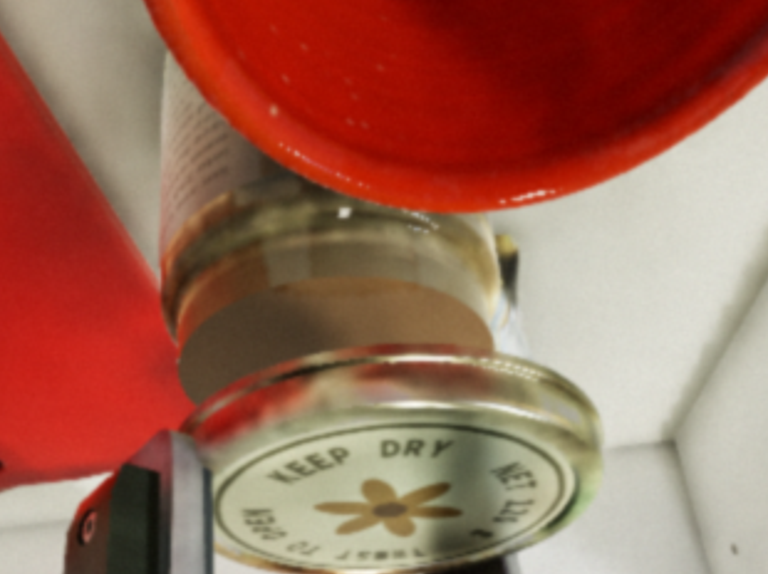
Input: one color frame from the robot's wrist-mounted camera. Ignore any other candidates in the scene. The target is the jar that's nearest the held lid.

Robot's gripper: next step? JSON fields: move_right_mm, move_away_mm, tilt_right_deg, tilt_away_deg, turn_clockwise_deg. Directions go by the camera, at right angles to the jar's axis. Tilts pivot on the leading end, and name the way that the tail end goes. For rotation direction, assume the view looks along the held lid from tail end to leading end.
{"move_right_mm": -7.4, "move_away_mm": 19.3, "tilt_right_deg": 1, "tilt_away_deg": 3, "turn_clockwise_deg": 0}
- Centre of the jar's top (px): (339, 375)
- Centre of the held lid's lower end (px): (386, 467)
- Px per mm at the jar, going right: 4.7
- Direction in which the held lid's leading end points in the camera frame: [-0.07, -0.90, 0.44]
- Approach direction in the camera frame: [-0.10, -0.92, 0.39]
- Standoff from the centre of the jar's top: 3.10 cm
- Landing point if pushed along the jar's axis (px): (370, 320)
